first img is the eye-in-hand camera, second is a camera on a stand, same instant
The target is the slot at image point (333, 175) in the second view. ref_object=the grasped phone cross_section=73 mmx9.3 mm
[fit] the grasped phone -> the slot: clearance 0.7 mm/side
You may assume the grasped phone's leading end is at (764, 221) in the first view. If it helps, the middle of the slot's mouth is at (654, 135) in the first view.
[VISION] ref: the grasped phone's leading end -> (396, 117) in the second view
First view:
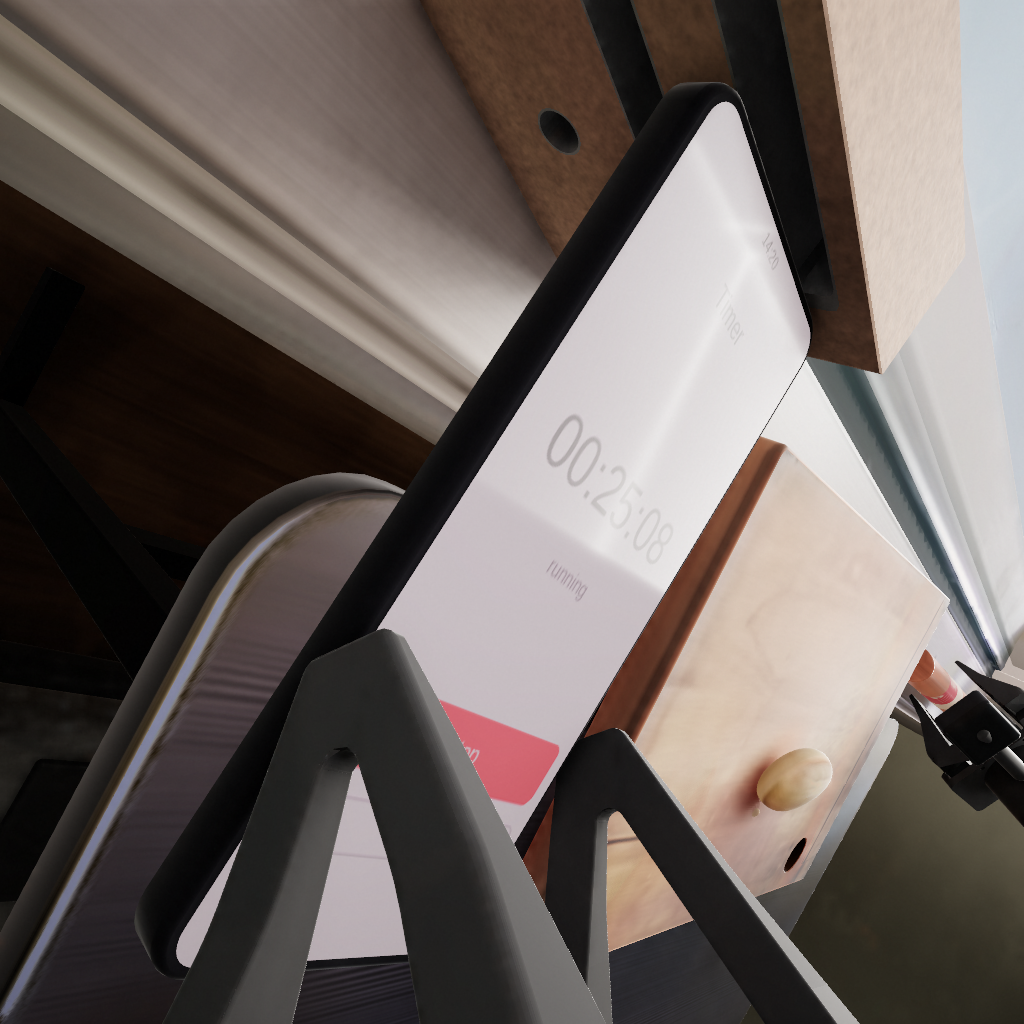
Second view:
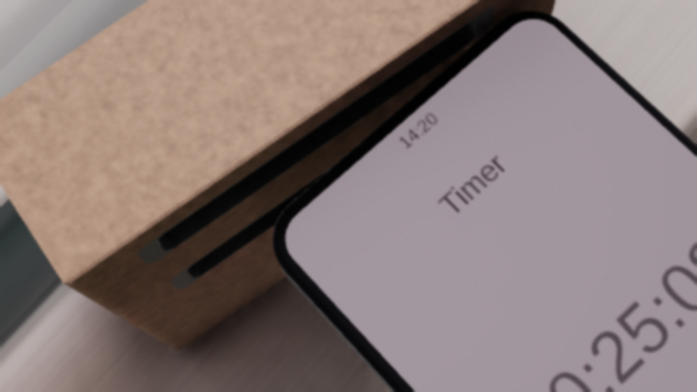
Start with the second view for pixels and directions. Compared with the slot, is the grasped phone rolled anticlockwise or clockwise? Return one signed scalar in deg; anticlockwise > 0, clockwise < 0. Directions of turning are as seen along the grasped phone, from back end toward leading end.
-2
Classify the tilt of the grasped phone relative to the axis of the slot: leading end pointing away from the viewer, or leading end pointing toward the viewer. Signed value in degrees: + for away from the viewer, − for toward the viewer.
0
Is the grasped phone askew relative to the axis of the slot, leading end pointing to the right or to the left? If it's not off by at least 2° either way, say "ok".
left
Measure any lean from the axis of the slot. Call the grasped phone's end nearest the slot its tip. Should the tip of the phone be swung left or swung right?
It should be swung right.
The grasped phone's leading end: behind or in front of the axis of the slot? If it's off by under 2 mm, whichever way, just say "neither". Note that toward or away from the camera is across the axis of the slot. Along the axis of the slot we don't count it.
in front
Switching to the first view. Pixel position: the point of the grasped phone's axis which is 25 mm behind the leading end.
(697, 328)
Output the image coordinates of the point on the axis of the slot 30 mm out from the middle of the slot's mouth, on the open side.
(565, 242)
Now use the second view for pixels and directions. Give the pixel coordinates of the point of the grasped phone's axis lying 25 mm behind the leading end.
(485, 207)
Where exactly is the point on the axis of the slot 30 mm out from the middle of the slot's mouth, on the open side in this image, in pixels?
(415, 285)
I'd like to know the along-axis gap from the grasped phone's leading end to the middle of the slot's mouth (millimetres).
4.8
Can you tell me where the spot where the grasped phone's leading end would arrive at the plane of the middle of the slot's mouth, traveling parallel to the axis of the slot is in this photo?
(381, 99)
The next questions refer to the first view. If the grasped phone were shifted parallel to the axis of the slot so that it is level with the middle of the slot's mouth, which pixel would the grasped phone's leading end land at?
(777, 203)
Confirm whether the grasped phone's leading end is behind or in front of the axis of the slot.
in front
